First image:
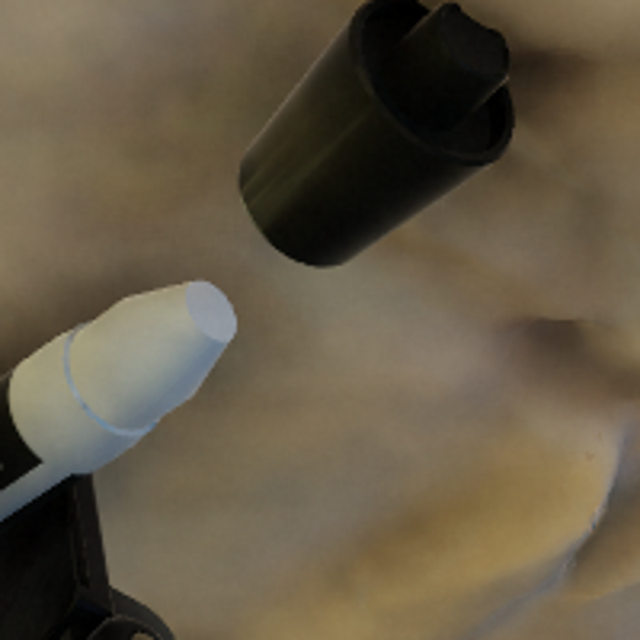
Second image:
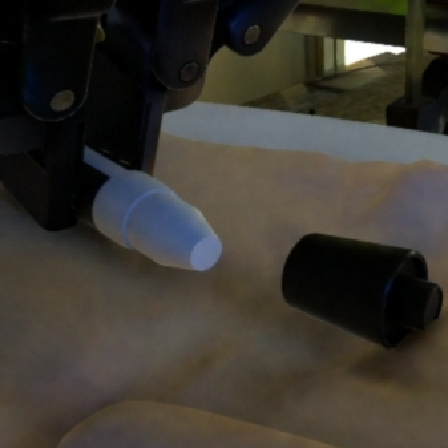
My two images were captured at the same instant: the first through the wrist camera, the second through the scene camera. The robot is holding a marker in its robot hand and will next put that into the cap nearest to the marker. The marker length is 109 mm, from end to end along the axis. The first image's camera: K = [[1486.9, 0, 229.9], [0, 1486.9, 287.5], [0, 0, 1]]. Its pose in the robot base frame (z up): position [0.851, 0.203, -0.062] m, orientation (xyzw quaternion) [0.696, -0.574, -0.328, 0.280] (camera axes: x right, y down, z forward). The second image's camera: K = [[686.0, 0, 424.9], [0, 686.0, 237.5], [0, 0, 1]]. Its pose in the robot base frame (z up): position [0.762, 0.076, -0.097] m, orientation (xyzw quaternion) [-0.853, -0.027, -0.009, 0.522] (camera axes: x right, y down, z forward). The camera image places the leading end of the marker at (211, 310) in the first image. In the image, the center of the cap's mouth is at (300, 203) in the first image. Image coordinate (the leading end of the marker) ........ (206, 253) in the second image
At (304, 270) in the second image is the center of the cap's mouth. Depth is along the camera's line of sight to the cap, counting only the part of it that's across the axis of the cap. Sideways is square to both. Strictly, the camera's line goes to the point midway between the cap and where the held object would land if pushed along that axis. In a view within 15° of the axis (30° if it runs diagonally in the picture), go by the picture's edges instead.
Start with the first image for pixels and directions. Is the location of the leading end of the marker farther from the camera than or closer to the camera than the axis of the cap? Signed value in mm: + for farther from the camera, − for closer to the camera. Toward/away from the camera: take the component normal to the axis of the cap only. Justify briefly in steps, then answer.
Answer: The first image: leading end at (211, 310), cap at (300, 203)
The second image: leading end at (206, 253), cap at (304, 270)
Let g be the gap along the axis, d the offset away from the first image's camera, and s the offset downward in the first image
s ≈ 2.0 mm
In the first image it looks 16.1 mm out along the axis: 0.76 g - 0.66 d + 0.01 s = 16.1
In the second image it looks 2.5 mm across the axis (down is positive): 0.99 d + 0.13 s = 2.5
Solving: g = 23.1 mm, d = 2.3 mm
Final answer: 2.3

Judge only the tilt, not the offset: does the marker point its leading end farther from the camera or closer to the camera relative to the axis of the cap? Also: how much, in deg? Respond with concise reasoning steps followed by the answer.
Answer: Leading end at (211, 310)
30 mm back along its center line: (55, 418)
If it were straight, that would be at (94, 417)
The difference has a component of 32.0 px closer to the camera
At about 6.21 px/mm, that's 32.0 / 6.21 = 5.2 mm
Its back end leans asin(5.2 / 30) = 10° that way, so its leading end points farther from the camera
Final answer: farther, 10°

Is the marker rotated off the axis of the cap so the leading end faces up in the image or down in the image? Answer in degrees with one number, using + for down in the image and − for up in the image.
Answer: 6
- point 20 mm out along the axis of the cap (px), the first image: (203, 294)
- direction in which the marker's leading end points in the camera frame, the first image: [0.67, -0.47, -0.57]
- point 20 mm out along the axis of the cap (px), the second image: (227, 247)
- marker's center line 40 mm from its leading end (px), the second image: (98, 187)
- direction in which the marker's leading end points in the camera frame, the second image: [0.79, 0.38, -0.47]
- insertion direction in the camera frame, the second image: [0.89, 0.23, -0.38]
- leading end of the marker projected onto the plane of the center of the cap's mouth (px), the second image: (296, 281)
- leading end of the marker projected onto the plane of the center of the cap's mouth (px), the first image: (323, 207)
